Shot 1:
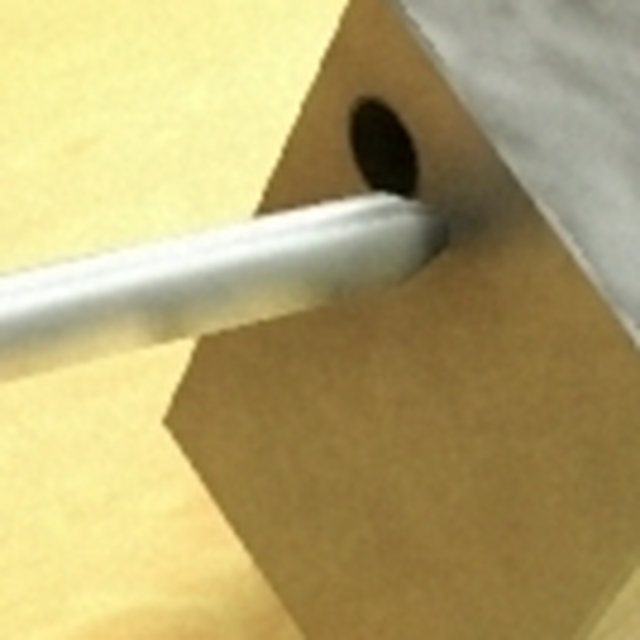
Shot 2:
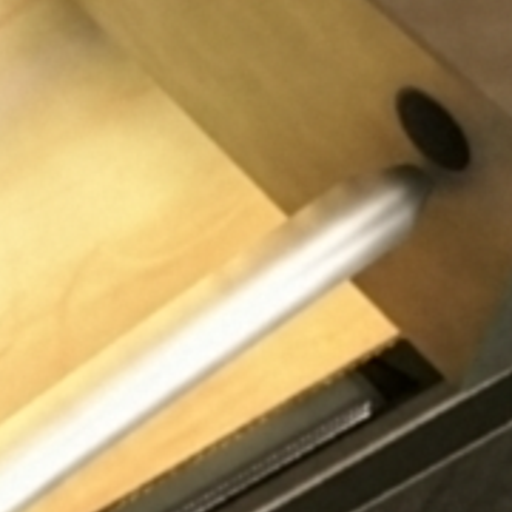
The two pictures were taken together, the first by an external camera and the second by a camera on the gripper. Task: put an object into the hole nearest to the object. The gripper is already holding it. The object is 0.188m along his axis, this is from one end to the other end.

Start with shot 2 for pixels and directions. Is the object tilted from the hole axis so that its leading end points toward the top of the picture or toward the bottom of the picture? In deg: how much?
6 degrees up
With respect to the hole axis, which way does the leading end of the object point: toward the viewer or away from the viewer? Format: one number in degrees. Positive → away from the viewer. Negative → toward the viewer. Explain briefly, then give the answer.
If it were straight, the object would be seen about 67° from end-on
It's seen about 60° from end-on
Its rear end leans 67 - 60 = 7° toward the viewer, so its leading end points away from the viewer
So: 7
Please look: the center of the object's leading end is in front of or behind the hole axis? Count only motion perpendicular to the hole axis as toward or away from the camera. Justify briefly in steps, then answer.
Shot 2: leading end at x=417, y=178, hole at x=434, y=131
Shot 1: leading end at x=436, y=229, hole at x=383, y=152
Let g be the gap along the axis, d the offset away from shot 2's camera, and s the offset downward in shot 2
s ≈ 2.5 mm
In shot 2 it looks 2.9 mm out along the axis: 0.92 g + 0.4 d = 2.9
In shot 1 it looks 6.0 mm across the axis (down is positive): 0.99 d - 0.13 s = 6.0
Solving: g = 0.4 mm, d = 6.4 mm
So: Behind
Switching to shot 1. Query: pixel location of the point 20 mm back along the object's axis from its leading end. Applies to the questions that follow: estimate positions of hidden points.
x=176, y=283
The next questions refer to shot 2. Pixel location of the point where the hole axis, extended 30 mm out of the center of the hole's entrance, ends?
x=78, y=332
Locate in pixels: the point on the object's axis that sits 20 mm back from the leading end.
x=212, y=321
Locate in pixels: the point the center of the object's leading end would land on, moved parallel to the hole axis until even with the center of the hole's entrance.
x=421, y=176
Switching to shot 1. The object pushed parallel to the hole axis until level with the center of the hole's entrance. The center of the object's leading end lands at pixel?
x=440, y=227
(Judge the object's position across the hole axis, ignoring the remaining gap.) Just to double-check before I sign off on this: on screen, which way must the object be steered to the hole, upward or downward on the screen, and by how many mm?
Upward, 6.1 mm
